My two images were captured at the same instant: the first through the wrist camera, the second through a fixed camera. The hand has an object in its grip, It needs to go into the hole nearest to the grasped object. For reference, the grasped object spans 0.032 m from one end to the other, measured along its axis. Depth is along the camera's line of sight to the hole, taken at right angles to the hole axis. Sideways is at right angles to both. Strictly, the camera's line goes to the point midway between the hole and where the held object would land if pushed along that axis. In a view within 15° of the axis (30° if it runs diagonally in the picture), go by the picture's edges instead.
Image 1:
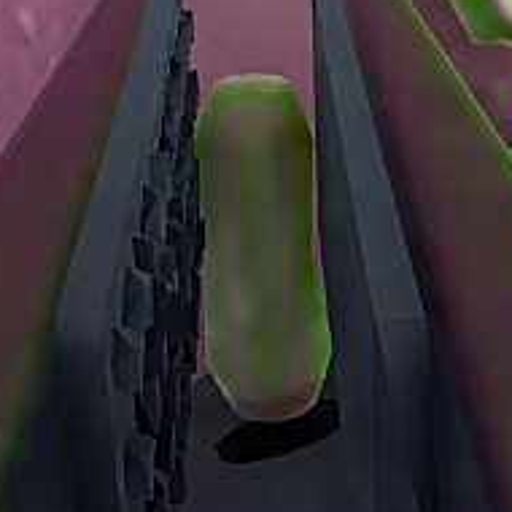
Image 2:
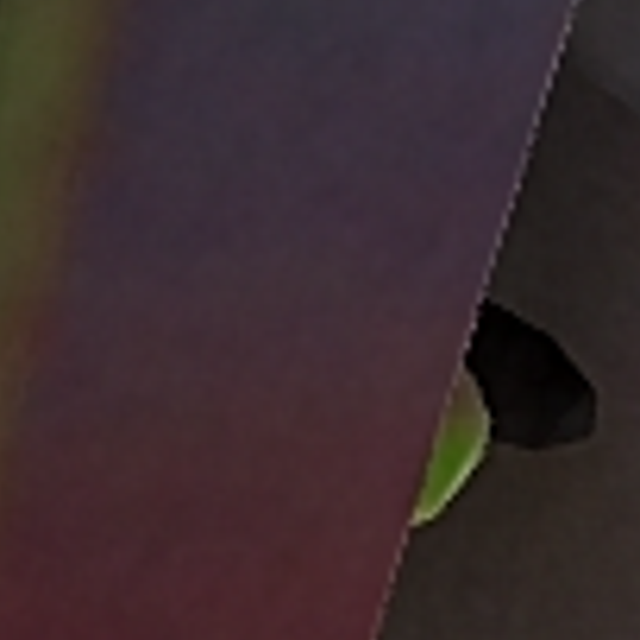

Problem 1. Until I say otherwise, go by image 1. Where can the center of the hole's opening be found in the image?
(282, 430)
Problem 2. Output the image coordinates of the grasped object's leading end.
(274, 400)
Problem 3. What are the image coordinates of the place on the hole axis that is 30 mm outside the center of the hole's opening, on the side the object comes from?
(167, 137)
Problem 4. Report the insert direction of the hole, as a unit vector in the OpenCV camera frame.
[0.36, 0.92, 0.14]
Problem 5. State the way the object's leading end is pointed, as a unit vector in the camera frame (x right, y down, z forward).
[0.13, 0.94, 0.31]
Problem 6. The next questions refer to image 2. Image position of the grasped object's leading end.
(423, 398)
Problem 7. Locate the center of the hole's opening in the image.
(459, 359)
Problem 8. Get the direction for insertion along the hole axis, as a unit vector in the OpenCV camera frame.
[0.55, -0.58, 0.60]
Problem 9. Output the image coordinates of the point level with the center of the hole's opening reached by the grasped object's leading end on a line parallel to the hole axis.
(454, 363)
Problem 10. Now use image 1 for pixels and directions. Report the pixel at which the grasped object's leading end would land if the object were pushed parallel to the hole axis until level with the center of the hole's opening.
(285, 427)
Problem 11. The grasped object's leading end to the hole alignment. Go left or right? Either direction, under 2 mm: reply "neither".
neither
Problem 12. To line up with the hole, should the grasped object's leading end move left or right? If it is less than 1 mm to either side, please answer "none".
none
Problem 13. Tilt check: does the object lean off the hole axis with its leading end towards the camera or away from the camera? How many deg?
11° away
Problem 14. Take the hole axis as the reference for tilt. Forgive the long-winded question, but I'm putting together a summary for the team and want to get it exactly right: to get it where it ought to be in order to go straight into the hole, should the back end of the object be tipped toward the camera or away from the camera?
Away
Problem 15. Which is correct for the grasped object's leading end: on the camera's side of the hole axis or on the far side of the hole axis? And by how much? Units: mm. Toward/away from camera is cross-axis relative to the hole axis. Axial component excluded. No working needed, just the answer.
0 mm
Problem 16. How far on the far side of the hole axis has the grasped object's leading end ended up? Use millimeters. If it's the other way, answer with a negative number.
0
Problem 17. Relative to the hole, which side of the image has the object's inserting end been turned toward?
Left
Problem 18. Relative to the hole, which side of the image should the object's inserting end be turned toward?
Right
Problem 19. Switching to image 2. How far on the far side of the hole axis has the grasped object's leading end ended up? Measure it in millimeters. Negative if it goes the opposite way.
0
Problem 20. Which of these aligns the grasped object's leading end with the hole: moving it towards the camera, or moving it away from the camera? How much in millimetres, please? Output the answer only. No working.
0 mm
